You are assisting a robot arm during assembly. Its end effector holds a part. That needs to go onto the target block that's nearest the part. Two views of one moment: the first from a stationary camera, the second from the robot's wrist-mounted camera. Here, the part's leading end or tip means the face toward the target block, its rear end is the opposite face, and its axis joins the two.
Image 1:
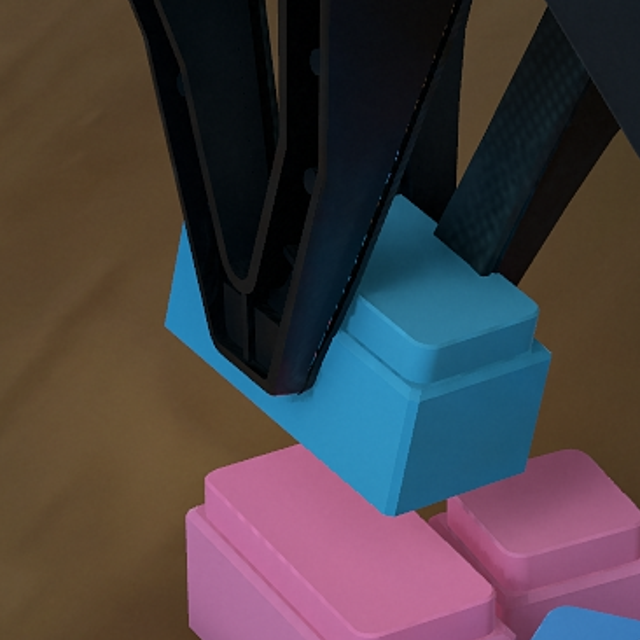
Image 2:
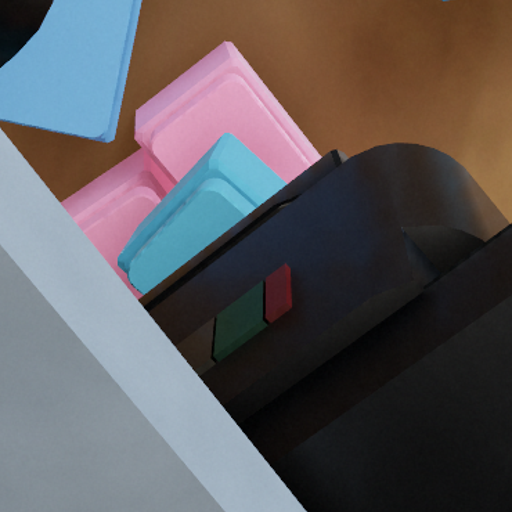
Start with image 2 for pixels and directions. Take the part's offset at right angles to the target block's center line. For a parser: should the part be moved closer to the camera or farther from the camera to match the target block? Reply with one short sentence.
It should be moved closer to the camera.

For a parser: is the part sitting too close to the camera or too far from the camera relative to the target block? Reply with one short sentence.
It is too far from the camera.

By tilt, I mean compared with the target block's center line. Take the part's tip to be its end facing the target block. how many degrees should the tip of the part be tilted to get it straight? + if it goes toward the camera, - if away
+4°

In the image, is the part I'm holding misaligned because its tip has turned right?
Yes

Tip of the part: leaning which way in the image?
Right

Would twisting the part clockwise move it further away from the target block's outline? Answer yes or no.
No

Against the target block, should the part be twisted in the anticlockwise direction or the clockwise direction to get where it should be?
clockwise

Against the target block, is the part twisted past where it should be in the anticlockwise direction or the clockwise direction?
anticlockwise
